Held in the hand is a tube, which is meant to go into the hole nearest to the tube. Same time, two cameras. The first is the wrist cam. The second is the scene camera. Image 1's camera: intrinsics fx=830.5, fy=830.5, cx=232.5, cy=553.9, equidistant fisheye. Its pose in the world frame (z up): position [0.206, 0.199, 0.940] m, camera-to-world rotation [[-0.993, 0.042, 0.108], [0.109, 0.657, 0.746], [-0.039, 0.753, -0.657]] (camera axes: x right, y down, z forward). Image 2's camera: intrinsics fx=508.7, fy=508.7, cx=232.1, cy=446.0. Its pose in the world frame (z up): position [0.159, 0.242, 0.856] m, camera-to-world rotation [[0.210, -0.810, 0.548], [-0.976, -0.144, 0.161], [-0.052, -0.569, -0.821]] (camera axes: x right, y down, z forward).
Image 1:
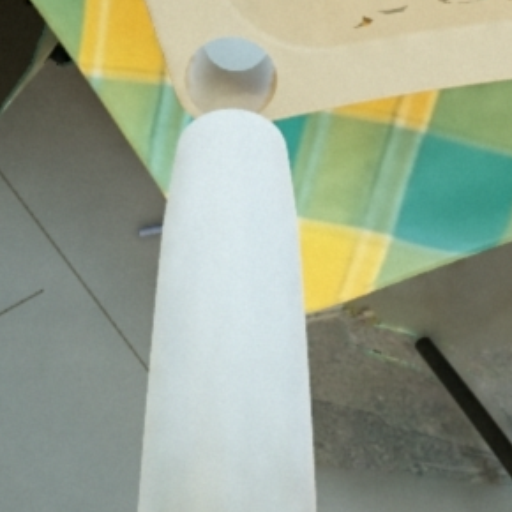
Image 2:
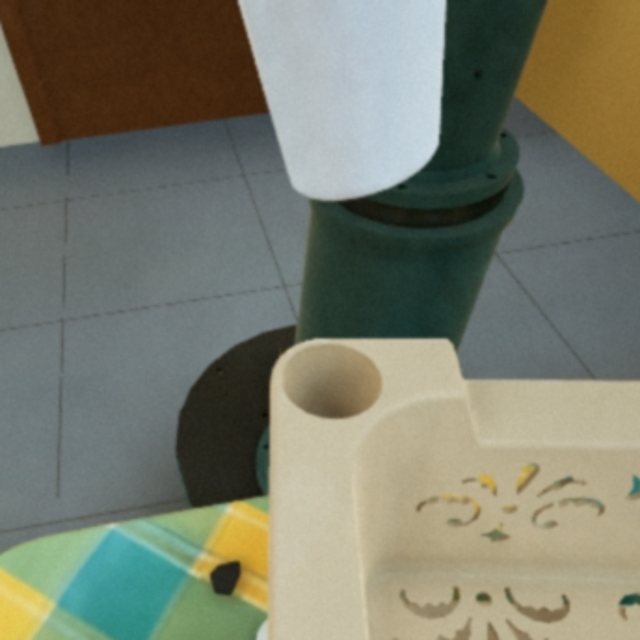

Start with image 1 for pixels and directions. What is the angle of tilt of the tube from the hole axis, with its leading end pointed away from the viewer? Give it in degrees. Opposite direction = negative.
-15

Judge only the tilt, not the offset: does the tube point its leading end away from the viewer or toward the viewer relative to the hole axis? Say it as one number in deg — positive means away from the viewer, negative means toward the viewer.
-15

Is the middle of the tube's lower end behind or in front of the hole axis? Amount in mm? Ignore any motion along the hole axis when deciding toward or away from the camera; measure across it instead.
behind, 0.2 mm

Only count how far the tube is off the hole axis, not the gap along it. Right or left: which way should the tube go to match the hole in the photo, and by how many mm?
Left, 1.7 mm

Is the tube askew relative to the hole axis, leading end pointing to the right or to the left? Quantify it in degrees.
left, 4 degrees

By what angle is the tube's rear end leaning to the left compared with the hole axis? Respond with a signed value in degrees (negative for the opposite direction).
-4

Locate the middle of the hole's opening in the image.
x=230, y=79

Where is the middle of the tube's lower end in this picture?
x=231, y=151

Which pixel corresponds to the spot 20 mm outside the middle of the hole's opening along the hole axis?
x=225, y=114

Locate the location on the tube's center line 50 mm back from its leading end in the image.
x=227, y=448

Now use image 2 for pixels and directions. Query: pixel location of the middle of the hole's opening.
x=331, y=379

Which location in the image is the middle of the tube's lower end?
x=361, y=160

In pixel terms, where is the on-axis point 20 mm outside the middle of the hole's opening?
x=347, y=276

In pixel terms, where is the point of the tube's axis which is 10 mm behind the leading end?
x=347, y=49

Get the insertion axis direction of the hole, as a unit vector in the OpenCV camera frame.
[0.05, 0.57, 0.82]

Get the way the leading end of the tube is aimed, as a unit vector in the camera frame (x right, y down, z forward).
[0.31, 0.59, 0.75]

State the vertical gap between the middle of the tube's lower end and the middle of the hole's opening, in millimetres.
35.6 mm

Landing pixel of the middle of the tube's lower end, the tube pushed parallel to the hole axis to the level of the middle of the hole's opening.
x=327, y=386

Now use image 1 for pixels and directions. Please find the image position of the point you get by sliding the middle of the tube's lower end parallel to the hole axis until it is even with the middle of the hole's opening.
x=240, y=81

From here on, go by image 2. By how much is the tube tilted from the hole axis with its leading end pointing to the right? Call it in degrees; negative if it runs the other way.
16
